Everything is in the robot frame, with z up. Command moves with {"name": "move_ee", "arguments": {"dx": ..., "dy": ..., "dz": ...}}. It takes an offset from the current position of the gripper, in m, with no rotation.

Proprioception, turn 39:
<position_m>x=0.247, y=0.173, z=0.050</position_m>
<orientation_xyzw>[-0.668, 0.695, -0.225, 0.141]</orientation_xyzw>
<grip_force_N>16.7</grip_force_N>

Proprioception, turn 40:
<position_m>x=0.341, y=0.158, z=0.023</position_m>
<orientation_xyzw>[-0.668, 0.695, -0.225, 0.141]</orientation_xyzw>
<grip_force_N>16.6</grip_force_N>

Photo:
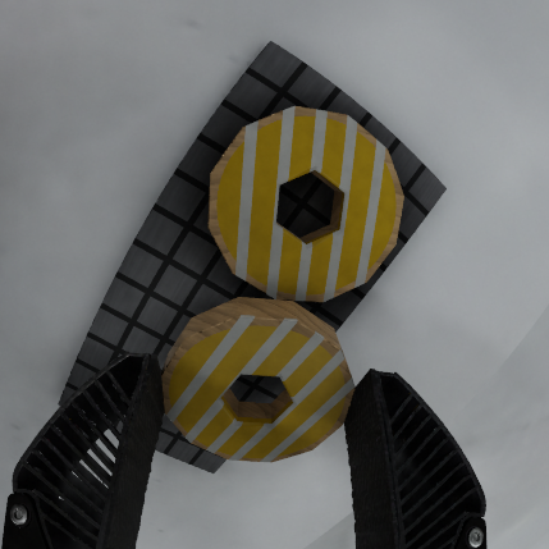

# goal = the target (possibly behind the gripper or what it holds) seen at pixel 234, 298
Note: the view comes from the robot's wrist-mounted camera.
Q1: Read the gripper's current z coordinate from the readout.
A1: 0.023 m
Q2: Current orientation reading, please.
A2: [-0.668, 0.695, -0.225, 0.141]
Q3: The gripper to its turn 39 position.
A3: {"name": "move_ee", "arguments": {"dx": -0.094, "dy": 0.015, "dz": 0.027}}
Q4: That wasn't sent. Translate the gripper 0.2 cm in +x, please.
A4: {"name": "move_ee", "arguments": {"dx": 0.002, "dy": 0.000, "dz": 0.000}}
